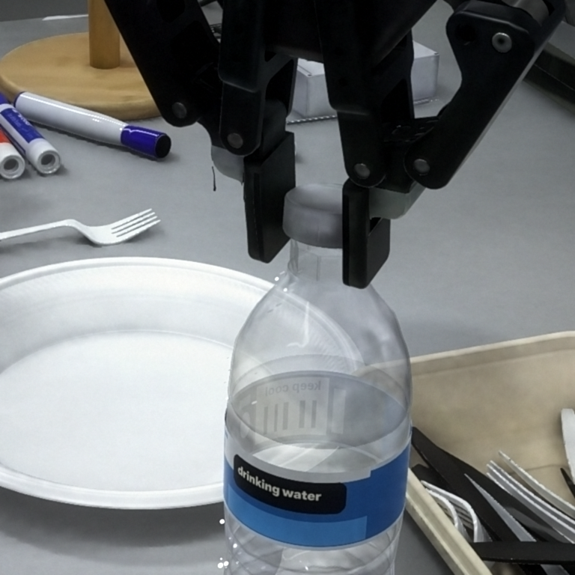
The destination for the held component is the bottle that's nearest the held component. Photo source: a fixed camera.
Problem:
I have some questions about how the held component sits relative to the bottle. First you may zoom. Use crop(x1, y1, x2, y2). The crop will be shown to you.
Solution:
crop(240, 140, 410, 310)
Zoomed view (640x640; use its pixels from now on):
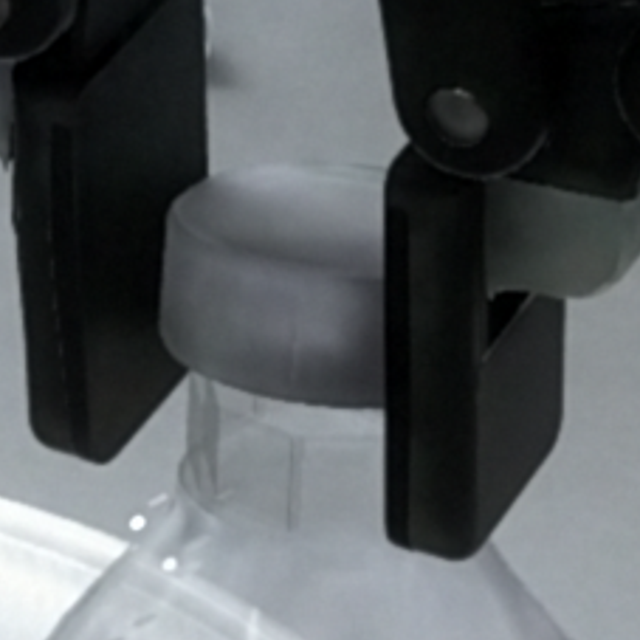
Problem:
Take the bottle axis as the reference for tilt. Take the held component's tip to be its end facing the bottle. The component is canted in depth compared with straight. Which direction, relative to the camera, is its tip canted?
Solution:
Toward the camera
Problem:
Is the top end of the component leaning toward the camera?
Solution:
No
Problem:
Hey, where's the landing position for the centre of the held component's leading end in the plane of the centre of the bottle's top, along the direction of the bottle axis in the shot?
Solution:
(333, 383)
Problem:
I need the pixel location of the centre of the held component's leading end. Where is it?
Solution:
(335, 351)
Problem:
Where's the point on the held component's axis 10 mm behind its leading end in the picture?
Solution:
(346, 237)
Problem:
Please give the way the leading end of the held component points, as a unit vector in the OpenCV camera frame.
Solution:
[-0.08, 0.92, 0.38]
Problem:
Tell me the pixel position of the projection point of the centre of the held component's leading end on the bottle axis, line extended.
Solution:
(334, 349)
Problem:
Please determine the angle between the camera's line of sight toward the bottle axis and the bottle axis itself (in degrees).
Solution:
64
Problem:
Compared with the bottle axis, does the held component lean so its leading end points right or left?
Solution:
left
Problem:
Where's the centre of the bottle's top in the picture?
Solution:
(332, 382)
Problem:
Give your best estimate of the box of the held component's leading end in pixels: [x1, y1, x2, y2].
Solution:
[158, 290, 512, 415]
